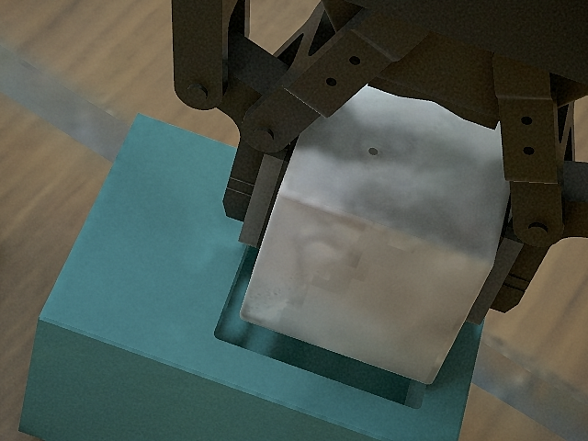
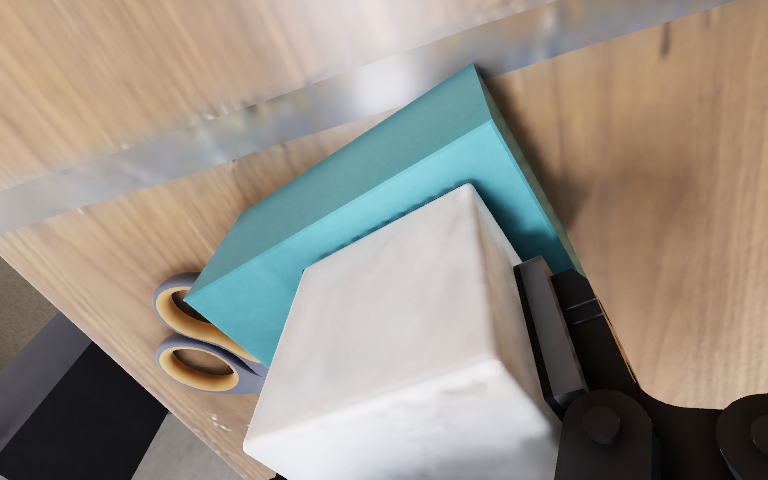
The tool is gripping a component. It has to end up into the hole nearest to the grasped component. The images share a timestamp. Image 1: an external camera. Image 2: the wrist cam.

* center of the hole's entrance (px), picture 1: (340, 293)
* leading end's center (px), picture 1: (356, 278)
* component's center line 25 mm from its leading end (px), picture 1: (380, 221)
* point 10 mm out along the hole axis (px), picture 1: (350, 271)
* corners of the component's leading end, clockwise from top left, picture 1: (289, 178), (467, 240), (431, 388), (236, 320)
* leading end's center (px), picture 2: (431, 291)
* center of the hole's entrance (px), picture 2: (431, 296)
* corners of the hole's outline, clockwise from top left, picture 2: (299, 271), (469, 180), (559, 321), (404, 376)
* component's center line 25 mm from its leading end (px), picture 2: (432, 362)
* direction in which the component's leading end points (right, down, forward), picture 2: [0.08, -0.60, 0.79]
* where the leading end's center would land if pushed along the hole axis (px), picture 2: (431, 283)
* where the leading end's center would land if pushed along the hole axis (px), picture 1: (354, 285)

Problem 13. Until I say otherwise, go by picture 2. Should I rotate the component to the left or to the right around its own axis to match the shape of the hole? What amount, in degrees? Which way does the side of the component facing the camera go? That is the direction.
0.1° left

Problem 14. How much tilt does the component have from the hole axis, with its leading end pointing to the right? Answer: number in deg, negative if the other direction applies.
-0.2

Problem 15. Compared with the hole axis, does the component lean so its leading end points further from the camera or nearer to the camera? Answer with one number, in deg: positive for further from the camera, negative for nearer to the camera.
-1.3

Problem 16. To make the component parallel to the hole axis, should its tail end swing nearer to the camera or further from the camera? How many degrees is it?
1.3° nearer

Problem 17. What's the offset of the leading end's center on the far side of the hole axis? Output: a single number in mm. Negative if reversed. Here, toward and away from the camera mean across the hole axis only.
-5.1

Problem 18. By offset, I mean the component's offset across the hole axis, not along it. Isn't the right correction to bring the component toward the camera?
No

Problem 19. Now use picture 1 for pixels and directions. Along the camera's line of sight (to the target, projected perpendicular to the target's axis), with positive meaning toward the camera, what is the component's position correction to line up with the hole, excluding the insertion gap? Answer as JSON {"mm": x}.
{"mm": 4.5}

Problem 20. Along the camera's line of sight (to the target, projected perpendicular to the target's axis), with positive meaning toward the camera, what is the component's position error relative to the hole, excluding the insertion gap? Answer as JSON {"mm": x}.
{"mm": -4.5}

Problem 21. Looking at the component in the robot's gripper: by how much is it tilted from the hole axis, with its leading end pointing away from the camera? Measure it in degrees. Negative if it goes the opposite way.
1.3

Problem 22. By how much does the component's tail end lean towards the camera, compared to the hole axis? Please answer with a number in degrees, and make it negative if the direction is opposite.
1.3

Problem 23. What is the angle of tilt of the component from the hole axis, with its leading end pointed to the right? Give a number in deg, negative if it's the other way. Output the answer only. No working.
0.4
